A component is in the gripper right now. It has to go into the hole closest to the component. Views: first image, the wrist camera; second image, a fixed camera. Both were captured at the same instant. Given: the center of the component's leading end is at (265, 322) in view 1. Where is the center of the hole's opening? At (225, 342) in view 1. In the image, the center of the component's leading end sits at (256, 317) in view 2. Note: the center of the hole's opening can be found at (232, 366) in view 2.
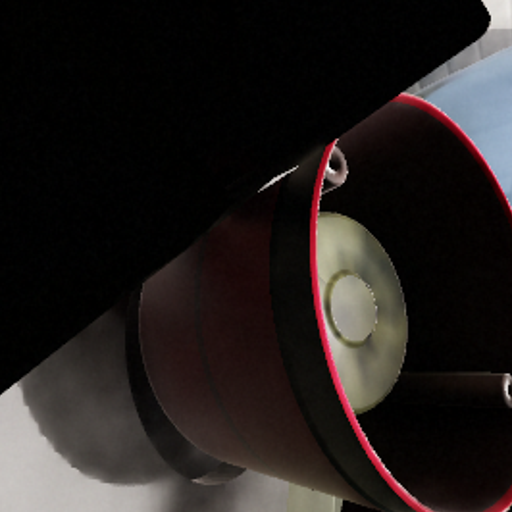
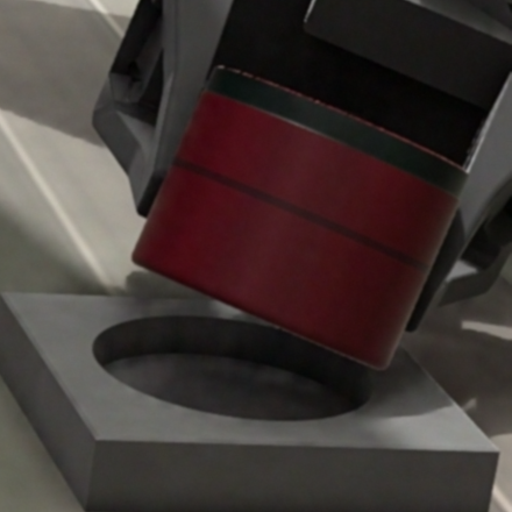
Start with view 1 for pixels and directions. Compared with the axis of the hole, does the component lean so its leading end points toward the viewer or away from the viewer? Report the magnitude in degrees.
away, 23°
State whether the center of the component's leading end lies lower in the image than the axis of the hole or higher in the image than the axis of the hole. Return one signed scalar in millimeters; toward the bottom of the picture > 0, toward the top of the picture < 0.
-3.8
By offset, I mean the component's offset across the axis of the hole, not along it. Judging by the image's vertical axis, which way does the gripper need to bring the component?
Down
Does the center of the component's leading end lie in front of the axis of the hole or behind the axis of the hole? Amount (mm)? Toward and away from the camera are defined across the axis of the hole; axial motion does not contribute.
in front, 1.2 mm
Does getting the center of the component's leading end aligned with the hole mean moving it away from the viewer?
yes
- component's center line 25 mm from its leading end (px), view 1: (339, 310)
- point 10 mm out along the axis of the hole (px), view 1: (257, 338)
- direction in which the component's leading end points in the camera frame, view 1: [-0.62, 0.19, 0.76]
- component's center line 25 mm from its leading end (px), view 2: (298, 220)
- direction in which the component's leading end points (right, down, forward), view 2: [-0.40, 0.92, 0.04]
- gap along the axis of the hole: 13.8 mm
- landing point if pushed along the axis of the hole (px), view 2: (247, 370)
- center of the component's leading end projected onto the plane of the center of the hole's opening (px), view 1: (221, 328)
